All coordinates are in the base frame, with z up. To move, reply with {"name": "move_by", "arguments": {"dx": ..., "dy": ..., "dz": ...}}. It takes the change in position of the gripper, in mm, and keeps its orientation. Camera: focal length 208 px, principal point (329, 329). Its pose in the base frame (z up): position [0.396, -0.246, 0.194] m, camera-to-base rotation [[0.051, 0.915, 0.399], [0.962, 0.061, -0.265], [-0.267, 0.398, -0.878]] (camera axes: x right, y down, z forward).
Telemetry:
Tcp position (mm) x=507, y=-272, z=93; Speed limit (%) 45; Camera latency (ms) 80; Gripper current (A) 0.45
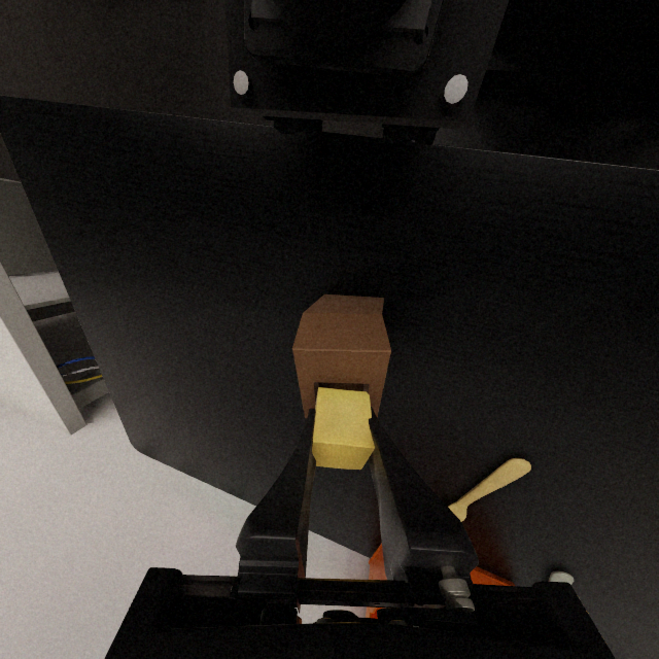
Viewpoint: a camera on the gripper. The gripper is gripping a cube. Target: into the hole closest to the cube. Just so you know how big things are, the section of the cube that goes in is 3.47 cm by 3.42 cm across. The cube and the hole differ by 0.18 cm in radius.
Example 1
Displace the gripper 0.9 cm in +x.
{"name": "move_by", "arguments": {"dx": 9, "dy": 0, "dz": 0}}
